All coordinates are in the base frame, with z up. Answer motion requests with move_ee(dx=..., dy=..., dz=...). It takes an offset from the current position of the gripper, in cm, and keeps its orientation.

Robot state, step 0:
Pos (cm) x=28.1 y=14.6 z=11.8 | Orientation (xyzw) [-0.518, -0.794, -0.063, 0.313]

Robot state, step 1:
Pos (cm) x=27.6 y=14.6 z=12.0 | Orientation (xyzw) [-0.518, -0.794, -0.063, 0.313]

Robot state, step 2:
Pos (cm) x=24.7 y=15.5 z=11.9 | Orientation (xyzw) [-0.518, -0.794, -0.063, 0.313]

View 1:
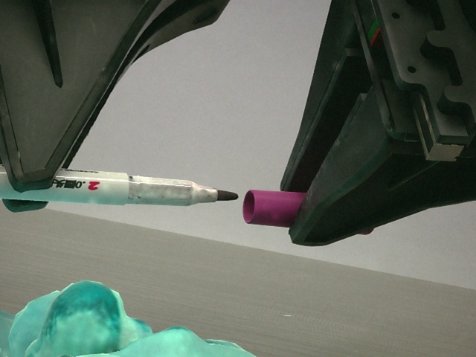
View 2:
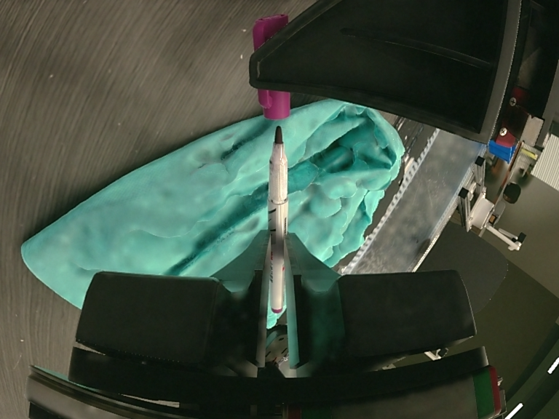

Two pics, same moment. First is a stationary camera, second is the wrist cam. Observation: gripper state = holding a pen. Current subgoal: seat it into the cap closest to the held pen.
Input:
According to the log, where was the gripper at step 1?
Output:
x=27.6 y=14.6 z=12.0
